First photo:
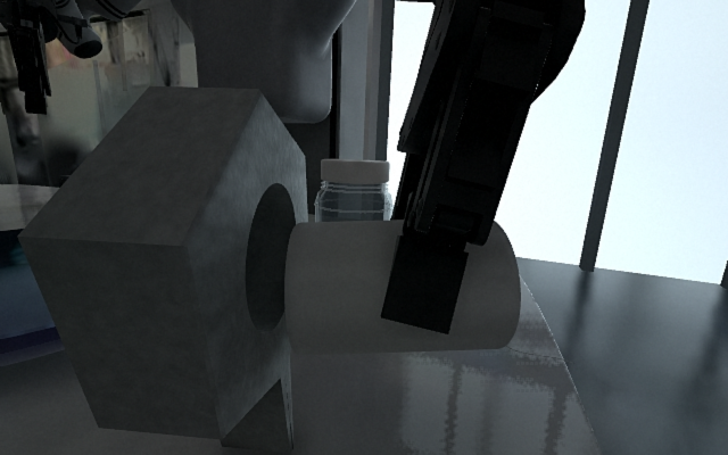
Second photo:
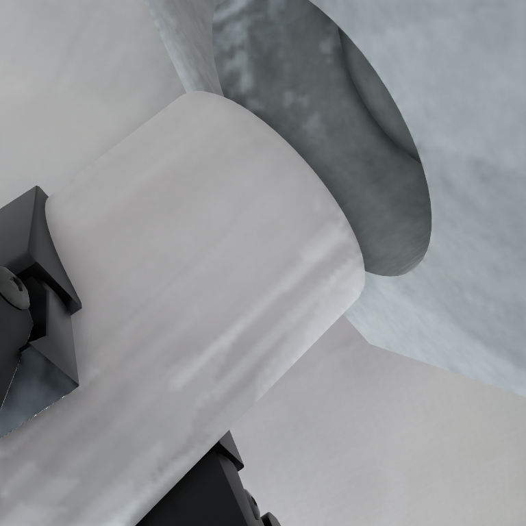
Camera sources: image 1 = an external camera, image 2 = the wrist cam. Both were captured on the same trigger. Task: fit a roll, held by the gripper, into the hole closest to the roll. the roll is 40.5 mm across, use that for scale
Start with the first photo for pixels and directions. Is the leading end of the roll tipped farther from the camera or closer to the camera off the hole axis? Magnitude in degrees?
4° closer
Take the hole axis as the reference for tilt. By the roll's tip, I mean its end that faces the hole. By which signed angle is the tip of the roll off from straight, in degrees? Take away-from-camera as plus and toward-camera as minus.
-4°
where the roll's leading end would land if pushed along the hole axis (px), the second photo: (291, 185)
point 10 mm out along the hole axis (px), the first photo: (310, 258)
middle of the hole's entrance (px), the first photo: (276, 256)
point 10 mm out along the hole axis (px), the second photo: (247, 187)
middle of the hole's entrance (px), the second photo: (307, 146)
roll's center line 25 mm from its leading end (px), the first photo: (376, 284)
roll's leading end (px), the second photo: (269, 201)
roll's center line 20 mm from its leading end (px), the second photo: (173, 286)
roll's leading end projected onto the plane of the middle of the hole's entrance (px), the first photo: (283, 285)
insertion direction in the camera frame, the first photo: [-1.00, -0.05, 0.06]
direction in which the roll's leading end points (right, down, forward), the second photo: [0.71, -0.66, 0.25]
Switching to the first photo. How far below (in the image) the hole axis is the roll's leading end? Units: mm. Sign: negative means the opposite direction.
9
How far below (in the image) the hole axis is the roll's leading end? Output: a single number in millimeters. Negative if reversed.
9
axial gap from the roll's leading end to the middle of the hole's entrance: 4 mm
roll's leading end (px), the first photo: (297, 286)
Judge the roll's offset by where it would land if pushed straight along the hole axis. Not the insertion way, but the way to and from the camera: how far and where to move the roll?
10 mm closer to the camera
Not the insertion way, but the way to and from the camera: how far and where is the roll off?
10 mm too far from the camera
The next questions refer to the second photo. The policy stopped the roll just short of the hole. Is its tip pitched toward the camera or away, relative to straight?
Its tip is pitched away from the camera.
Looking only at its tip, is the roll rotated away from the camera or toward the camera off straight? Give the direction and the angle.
Away from the camera, 2°
